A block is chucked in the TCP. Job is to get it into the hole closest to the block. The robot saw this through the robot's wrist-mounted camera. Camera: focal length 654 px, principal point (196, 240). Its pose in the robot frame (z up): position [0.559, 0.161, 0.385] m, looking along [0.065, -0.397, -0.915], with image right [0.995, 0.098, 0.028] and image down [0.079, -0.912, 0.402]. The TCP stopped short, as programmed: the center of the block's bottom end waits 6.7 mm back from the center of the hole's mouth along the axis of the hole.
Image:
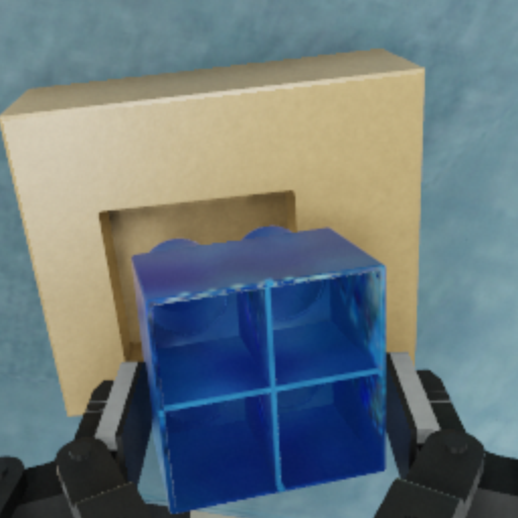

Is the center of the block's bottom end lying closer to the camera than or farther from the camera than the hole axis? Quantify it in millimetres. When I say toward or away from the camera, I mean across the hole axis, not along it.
farther, 6 mm

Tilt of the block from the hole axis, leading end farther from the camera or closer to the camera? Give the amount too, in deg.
farther, 6 degrees

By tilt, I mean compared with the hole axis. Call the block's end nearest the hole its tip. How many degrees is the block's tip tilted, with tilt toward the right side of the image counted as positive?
-10°

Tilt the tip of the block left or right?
Right

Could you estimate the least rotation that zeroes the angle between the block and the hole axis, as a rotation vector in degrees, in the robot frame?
[8, -8, 0]

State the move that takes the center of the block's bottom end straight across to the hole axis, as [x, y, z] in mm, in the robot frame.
[-7.0, 4.3, 0.0]

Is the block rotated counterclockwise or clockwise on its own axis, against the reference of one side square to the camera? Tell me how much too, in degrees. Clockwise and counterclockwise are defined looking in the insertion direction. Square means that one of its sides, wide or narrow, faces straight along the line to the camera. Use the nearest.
clockwise, 24 degrees

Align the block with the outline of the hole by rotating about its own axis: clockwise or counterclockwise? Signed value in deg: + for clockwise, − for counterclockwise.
-2

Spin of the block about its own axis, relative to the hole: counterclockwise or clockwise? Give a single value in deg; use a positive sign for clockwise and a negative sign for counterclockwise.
+2

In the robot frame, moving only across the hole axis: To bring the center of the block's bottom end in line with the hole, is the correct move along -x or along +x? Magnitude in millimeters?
-x, 7 mm

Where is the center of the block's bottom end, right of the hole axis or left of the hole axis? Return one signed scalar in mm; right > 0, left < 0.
+6

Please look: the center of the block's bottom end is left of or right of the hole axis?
right
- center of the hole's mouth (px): (206, 288)
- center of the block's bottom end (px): (225, 309)
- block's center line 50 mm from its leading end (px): (265, 377)
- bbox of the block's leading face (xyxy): [135, 220, 306, 395]
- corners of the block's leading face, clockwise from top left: (135, 243), (300, 220), (306, 369), (153, 395)
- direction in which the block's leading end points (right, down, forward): [-0.18, -0.28, 0.94]
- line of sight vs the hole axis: 28 degrees
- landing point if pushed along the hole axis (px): (224, 300)
